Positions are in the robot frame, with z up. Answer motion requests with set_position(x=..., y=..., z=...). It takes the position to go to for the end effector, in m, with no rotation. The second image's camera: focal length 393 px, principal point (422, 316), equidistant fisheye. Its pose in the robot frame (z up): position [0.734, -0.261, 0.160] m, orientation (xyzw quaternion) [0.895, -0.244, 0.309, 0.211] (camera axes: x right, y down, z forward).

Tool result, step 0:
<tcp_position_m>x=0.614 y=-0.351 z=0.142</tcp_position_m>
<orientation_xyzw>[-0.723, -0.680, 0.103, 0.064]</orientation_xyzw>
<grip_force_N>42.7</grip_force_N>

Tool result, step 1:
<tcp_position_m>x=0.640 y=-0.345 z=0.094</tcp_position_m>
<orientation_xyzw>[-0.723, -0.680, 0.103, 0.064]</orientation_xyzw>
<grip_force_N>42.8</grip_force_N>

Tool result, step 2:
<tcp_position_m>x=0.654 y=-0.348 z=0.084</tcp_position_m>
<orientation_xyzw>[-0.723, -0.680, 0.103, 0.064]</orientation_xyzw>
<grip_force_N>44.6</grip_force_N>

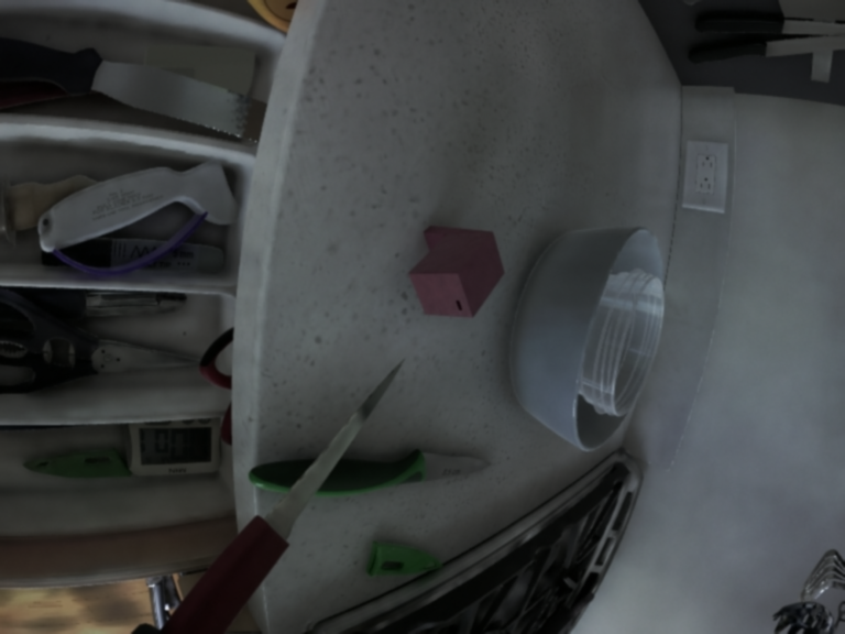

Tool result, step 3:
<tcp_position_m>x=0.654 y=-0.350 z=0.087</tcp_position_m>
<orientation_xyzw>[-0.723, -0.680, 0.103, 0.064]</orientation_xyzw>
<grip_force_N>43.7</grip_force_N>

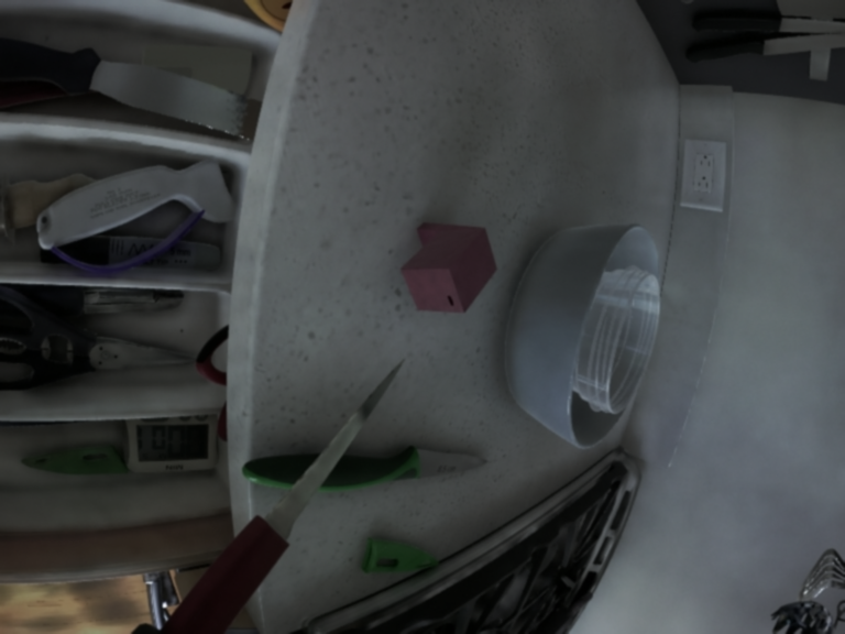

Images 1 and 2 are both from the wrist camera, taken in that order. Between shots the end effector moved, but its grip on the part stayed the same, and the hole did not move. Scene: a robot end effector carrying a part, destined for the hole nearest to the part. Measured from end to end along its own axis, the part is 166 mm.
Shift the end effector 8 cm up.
set_position(x=0.654, y=-0.350, z=0.167)
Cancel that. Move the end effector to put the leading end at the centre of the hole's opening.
set_position(x=0.687, y=-0.347, z=0.082)
